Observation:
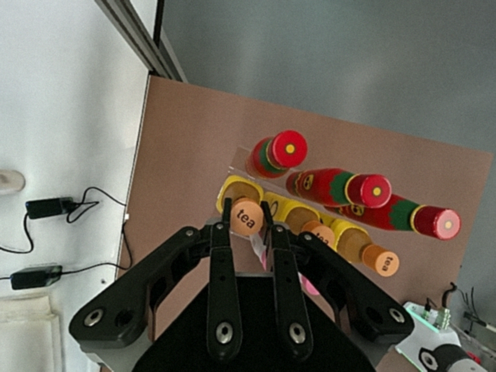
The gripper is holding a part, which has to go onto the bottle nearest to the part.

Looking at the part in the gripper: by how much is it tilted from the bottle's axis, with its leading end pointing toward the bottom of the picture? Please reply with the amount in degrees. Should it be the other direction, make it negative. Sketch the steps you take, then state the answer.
Leading end at (245, 213)
20 mm back along its center line: (246, 218)
If it were straight, that would be at (247, 218)
The difference has a component of 0.3 px toward the top of the picture
At about 1.13 px/mm, that's 0.3 / 1.13 = 0.3 mm
Its tail end leans asin(0.3 / 20) = 1° that way, so its leading end points toward the bottom of the picture
=> 1
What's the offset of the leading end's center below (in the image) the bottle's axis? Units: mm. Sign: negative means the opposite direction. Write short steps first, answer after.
Leading end at (245, 213), bottle at (243, 207)
Gap along the axis ≈ 10.3 mm
Pushed straight on, it lands at (244, 210)
Its miss has a component of 3.8 px toward the bottom of the picture
Scale that way ≈ 0.92 px/mm
Offset = 3.8 / 0.92 = 4.1 mm
=> 4.1
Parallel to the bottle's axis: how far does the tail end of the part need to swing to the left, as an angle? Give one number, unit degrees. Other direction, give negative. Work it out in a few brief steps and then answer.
Leading end at (245, 213)
20 mm back along its center line: (246, 218)
If it were straight, that would be at (247, 218)
The difference has a component of 0.3 px to the left
At about 1.14 px/mm, that's 0.3 / 1.14 = 0.3 mm
Its tail end leans asin(0.3 / 20) = 1° that way, so its leading end points to the right
=> -1
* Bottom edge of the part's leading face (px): (245, 228)
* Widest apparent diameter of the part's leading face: 31 px
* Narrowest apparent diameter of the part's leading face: 30 px
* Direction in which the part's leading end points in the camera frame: [-0.09, -0.04, 1.00]
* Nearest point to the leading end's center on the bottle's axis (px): (243, 209)
